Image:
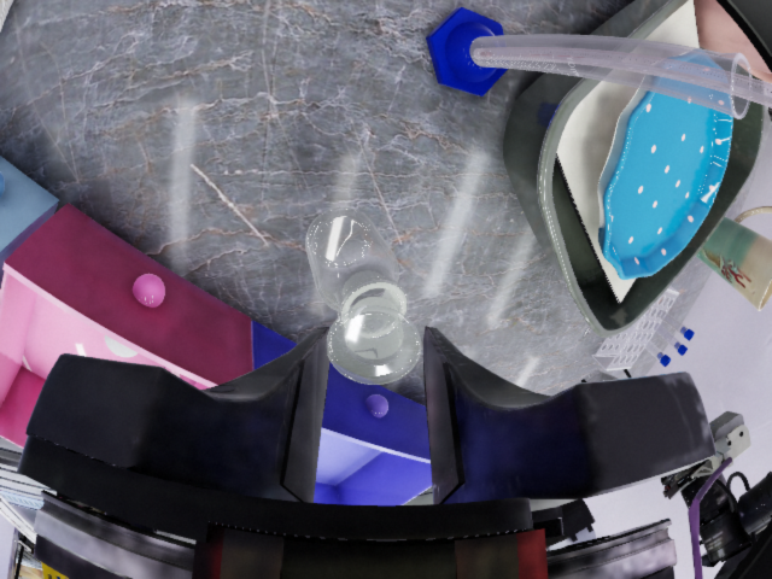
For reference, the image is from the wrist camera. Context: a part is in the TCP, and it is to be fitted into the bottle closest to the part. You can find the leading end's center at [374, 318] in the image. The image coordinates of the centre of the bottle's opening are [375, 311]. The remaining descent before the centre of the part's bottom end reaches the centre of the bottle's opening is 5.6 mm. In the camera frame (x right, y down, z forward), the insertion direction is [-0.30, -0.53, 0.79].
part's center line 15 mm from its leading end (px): [374, 337]
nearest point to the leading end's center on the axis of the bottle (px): [378, 318]
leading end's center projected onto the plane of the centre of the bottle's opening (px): [371, 311]
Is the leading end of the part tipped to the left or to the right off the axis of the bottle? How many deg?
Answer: 14 degrees right
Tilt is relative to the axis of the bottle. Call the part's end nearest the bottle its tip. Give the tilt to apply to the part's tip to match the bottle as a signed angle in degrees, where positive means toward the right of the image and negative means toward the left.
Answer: -14°
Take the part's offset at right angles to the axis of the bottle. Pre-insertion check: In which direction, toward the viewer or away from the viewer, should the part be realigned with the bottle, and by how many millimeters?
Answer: Away from the viewer, 1 mm
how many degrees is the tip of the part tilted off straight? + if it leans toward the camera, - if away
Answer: -12°
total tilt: 18 degrees
